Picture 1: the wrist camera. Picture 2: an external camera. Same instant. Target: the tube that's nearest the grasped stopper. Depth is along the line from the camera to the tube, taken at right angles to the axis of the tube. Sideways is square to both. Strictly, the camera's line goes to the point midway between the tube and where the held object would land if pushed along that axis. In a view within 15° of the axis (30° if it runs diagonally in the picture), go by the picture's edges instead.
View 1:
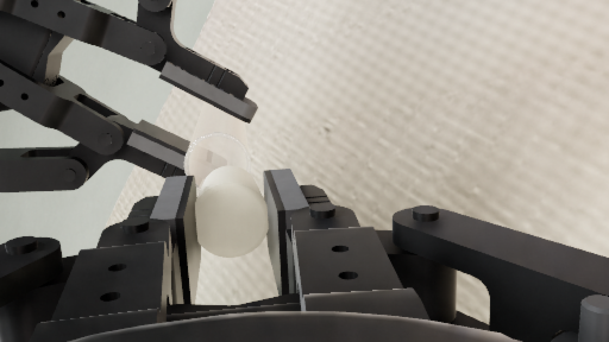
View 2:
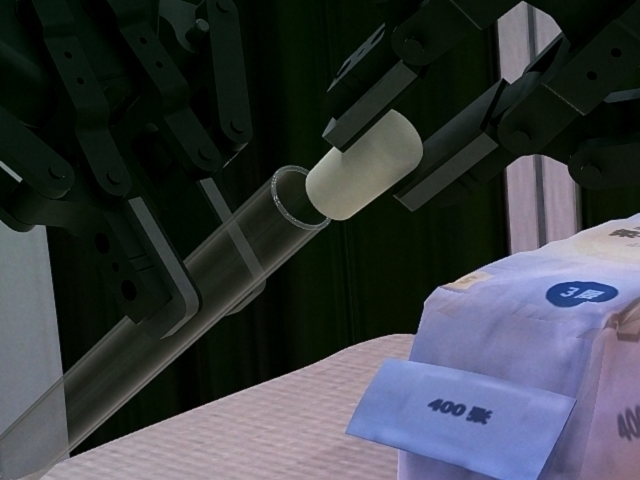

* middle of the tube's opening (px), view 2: (303, 196)
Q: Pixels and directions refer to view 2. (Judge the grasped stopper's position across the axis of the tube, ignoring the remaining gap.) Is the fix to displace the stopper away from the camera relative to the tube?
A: Yes
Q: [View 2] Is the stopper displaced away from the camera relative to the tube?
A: No
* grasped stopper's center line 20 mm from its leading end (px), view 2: (372, 156)
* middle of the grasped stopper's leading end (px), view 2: (328, 195)
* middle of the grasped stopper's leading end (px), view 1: (229, 192)
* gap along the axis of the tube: 11.2 mm
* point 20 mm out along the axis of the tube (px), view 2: (344, 158)
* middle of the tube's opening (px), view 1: (217, 165)
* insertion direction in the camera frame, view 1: [-0.11, -0.23, 0.97]
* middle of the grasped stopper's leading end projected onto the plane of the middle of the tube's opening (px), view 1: (229, 182)
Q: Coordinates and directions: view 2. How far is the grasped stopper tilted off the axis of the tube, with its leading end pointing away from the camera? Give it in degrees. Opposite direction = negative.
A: -1
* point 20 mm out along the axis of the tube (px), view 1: (216, 181)
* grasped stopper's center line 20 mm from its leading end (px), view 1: (230, 210)
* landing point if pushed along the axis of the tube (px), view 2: (305, 216)
